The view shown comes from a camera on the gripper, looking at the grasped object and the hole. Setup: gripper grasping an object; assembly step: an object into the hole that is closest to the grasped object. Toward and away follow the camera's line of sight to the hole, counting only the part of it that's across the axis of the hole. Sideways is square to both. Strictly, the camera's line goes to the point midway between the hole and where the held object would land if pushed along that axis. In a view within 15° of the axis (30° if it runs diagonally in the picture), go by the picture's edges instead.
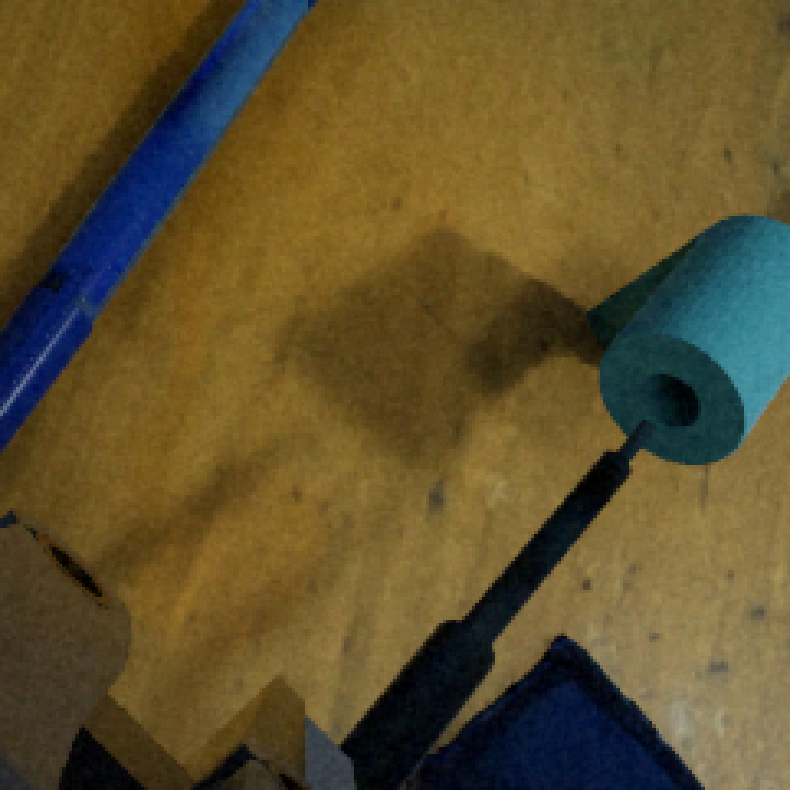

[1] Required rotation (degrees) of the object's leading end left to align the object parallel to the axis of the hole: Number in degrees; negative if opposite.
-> +1

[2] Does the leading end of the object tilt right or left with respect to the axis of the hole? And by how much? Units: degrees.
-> 1° right

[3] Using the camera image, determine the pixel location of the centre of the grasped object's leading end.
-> (647, 426)

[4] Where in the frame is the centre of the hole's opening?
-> (670, 400)

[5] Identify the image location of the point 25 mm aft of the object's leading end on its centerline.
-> (558, 537)

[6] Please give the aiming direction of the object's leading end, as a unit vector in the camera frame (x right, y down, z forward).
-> [0.53, -0.58, 0.62]

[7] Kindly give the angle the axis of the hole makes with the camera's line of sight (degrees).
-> 45

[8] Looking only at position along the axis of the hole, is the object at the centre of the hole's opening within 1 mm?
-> No

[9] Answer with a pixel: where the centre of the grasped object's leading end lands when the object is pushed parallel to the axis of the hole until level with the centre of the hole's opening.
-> (668, 400)

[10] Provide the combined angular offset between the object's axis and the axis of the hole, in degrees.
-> 1
